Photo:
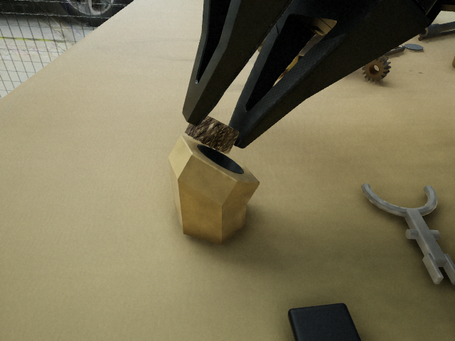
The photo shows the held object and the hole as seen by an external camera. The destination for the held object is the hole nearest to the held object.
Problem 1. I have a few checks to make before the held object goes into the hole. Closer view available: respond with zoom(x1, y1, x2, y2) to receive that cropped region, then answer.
zoom(130, 60, 270, 200)
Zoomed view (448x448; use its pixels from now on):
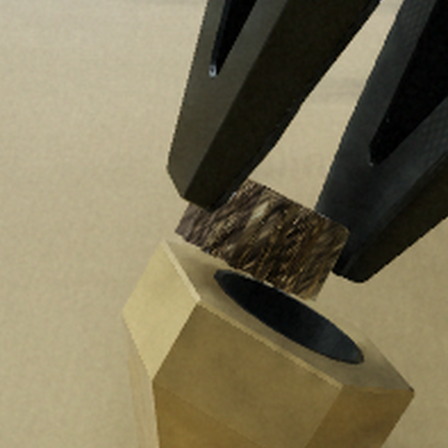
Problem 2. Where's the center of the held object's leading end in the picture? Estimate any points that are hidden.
[245, 266]
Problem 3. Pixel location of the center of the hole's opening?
[290, 315]
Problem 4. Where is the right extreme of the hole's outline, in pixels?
[357, 355]
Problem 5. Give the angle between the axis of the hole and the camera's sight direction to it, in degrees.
77.1
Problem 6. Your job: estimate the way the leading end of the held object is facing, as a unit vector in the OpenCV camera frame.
[-0.45, 0.88, 0.13]
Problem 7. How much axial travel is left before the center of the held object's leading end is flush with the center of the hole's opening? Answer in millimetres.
3.4 mm
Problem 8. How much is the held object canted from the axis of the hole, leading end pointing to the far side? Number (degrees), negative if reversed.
-6.8
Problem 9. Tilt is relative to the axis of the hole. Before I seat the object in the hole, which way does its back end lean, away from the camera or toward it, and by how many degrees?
Away from the camera, by 6.8 degrees.
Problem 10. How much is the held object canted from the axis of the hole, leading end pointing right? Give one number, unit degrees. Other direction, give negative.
+3.7
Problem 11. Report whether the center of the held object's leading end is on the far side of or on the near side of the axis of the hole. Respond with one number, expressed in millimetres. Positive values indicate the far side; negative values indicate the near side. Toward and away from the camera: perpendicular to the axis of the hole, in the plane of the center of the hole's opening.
-3.0
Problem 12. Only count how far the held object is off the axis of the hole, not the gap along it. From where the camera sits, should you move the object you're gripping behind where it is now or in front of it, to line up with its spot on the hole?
Behind
